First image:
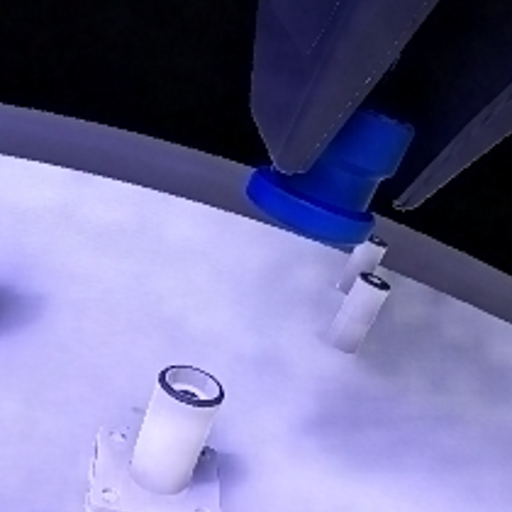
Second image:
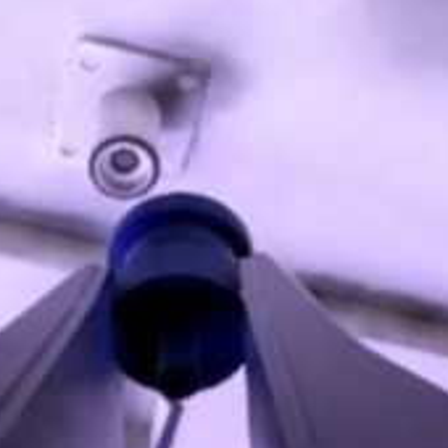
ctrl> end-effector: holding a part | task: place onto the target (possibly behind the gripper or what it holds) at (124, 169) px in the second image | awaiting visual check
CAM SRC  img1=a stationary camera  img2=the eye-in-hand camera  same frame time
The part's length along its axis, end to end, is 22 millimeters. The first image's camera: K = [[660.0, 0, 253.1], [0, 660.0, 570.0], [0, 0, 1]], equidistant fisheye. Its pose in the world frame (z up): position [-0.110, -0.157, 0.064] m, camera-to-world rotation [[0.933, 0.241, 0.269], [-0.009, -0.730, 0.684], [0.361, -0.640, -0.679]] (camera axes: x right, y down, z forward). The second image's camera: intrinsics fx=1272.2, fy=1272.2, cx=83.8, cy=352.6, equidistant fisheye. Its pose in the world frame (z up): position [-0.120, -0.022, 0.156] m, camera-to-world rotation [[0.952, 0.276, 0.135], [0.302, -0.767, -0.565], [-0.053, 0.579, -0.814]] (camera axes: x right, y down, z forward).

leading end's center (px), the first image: [305, 216]
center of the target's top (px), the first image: [192, 382]
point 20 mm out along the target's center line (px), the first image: [252, 236]
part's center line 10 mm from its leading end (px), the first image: [342, 139]
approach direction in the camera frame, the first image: [-0.36, 0.64, 0.68]
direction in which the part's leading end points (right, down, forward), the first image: [-0.36, 0.62, 0.69]
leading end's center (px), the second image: [180, 253]
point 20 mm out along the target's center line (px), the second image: [119, 257]
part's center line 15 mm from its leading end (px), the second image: [181, 340]
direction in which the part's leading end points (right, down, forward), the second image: [0.06, -0.59, 0.80]
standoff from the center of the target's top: 23.1 mm
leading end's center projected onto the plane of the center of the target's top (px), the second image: [178, 151]
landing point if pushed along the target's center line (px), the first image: [233, 377]
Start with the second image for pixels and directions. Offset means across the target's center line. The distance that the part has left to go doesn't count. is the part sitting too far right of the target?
yes
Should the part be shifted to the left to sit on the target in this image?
Yes
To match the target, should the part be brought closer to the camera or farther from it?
Farther
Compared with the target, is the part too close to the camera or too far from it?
Too close
